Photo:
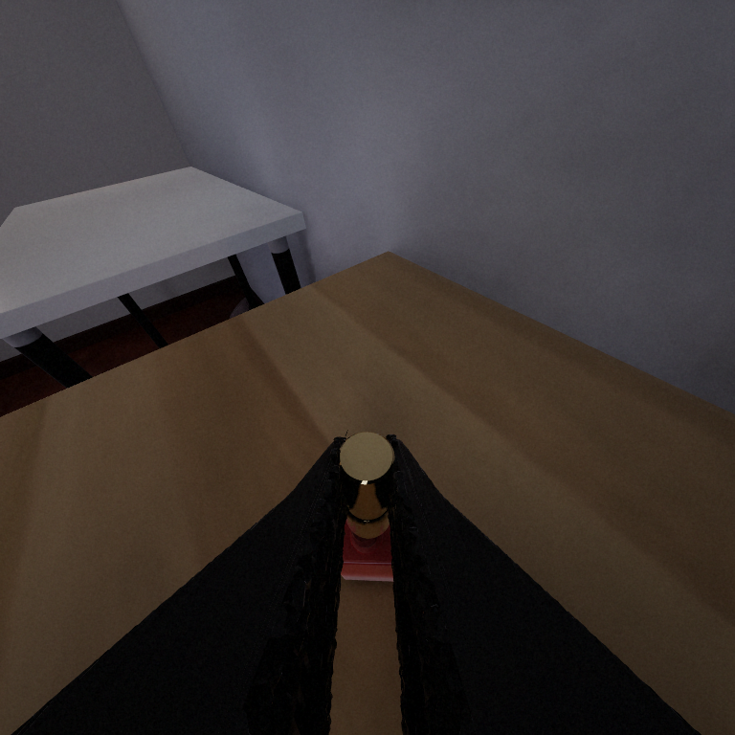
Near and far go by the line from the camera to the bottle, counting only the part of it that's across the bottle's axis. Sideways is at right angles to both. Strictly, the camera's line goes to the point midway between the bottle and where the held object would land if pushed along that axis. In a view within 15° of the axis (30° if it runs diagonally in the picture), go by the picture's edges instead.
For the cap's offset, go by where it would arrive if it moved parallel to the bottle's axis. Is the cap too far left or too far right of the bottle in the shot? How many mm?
Right, 4 mm

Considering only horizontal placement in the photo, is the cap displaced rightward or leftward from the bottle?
It's displaced rightward.

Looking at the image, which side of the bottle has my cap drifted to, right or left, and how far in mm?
Right, 4 mm

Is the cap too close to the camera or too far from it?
Too close

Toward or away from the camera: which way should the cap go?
Away from the camera

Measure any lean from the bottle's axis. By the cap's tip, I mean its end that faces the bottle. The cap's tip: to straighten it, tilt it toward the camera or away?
Toward, by 2°.

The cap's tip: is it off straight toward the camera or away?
Away, by 2°.

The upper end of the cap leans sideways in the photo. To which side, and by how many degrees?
Right, 5°
